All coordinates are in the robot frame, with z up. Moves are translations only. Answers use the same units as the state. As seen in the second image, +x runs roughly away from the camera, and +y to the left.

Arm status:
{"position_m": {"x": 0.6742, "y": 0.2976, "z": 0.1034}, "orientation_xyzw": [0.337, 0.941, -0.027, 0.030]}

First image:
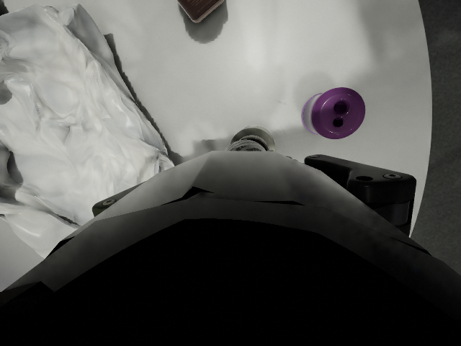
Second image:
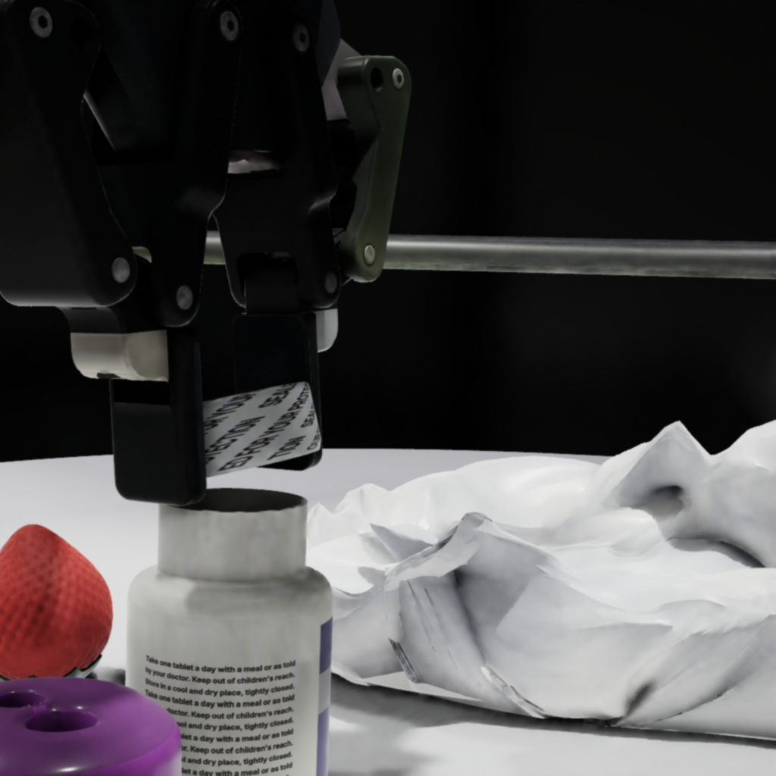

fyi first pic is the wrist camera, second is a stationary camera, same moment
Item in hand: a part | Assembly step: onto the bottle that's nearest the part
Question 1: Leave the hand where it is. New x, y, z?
{"x": 0.6742, "y": 0.2976, "z": 0.1034}

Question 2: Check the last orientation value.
[0.337, 0.941, -0.027, 0.030]
